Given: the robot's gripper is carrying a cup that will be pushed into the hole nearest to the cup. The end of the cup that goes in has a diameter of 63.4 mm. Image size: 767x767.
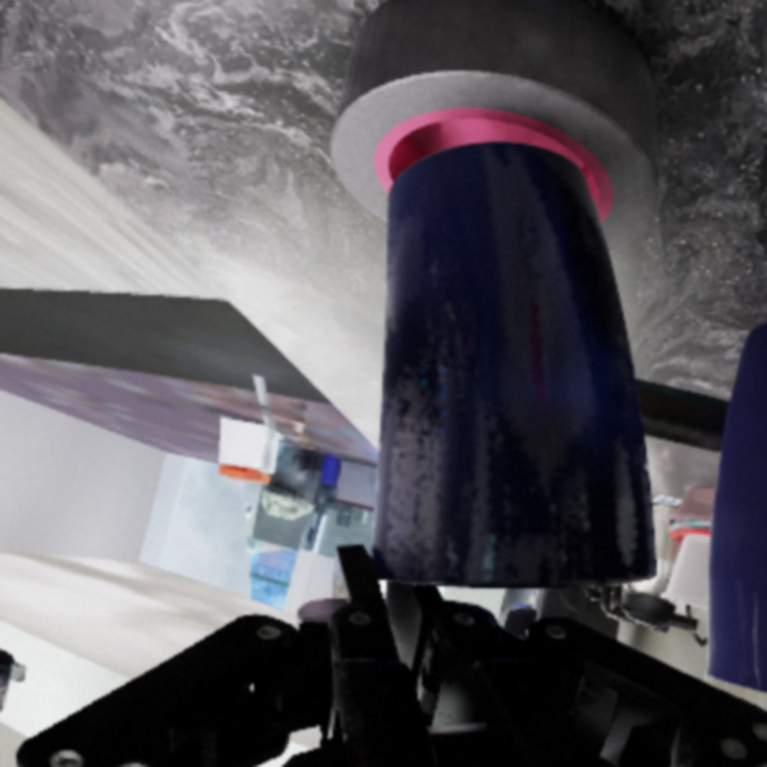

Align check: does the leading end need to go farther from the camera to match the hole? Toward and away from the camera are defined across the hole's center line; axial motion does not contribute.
yes
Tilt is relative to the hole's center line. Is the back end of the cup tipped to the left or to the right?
right
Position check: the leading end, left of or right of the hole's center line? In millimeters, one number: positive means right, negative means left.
-0.8
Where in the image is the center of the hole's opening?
(492, 185)
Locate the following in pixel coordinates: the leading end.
(488, 193)
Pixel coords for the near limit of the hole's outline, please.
(499, 121)
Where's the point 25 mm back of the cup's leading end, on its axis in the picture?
(499, 272)
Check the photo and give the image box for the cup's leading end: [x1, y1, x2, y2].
[387, 138, 588, 236]
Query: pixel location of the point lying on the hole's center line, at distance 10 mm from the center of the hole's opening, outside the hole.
(489, 212)
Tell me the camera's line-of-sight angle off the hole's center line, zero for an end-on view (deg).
57
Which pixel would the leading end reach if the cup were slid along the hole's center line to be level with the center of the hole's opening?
(492, 166)
